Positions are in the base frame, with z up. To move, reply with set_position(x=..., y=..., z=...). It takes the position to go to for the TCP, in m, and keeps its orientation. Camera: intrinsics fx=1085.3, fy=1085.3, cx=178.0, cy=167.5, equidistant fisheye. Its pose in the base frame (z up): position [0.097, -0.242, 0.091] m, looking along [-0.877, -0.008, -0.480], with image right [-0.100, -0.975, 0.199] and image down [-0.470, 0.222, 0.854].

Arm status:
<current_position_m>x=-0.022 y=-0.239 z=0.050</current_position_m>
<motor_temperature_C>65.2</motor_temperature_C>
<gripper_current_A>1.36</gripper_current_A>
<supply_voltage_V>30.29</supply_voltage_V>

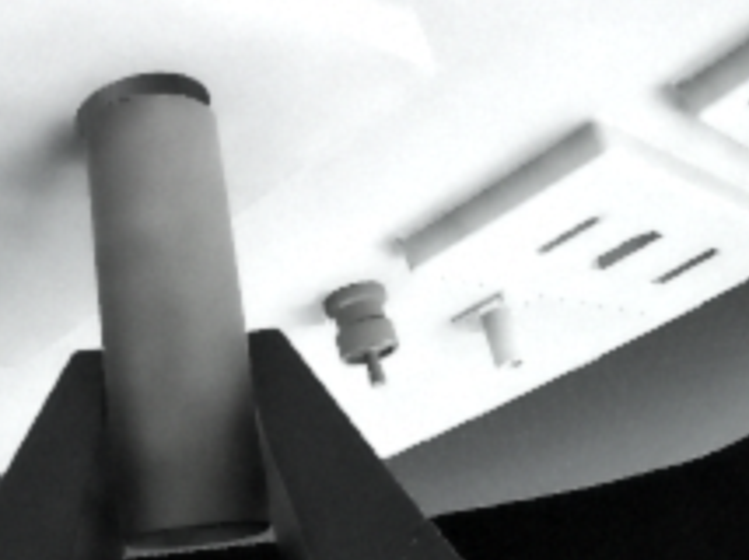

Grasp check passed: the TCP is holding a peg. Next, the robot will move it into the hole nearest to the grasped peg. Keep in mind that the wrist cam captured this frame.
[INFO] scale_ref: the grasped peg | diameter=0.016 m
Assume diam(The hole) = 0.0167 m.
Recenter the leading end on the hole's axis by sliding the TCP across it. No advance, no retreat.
set_position(x=-0.024, y=-0.238, z=0.050)
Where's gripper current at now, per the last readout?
1.36 A
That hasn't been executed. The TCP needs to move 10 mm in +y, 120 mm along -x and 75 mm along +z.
set_position(x=-0.142, y=-0.229, z=0.125)
